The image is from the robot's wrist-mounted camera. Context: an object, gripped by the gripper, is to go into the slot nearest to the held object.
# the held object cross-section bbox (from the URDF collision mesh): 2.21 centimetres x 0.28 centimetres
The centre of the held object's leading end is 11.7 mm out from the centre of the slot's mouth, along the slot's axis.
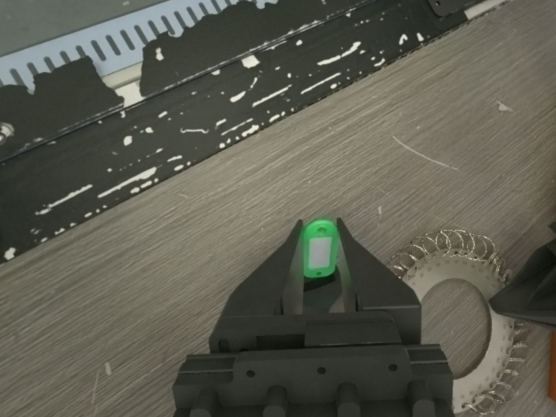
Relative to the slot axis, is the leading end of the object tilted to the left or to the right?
Left
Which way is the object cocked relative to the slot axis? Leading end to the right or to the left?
Left
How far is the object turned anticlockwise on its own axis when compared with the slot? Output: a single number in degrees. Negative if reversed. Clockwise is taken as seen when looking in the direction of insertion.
-12
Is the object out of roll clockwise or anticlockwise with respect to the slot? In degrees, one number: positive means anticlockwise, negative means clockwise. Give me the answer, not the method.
-12
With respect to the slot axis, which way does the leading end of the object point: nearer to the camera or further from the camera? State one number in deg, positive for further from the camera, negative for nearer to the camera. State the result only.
0
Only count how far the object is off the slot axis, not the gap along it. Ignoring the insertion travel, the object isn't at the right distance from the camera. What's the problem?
It's too close to the camera.
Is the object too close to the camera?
Yes.
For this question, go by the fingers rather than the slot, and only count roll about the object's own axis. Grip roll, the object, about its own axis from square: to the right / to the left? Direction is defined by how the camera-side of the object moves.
Right
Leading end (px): (318, 275)
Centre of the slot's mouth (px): (317, 283)
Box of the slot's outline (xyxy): [299, 273, 335, 292]
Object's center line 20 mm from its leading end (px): (319, 255)
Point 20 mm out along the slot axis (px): (316, 264)
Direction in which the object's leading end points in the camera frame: [-0.04, 0.86, 0.50]
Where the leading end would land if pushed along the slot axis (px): (319, 286)
